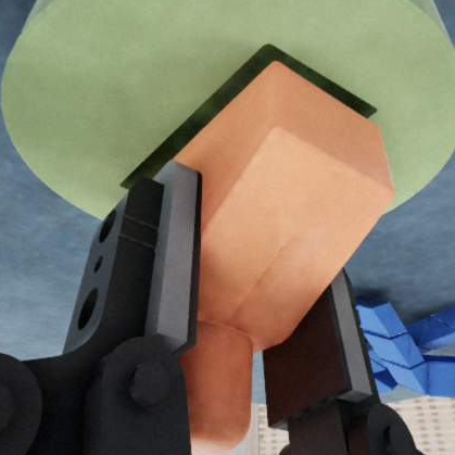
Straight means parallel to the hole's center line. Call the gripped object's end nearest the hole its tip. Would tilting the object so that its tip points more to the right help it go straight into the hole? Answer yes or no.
no

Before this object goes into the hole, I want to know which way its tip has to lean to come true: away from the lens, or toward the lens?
Toward the lens

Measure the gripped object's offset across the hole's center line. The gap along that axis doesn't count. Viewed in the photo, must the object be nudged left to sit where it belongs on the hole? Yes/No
Yes

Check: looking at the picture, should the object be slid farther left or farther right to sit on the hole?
Farther left
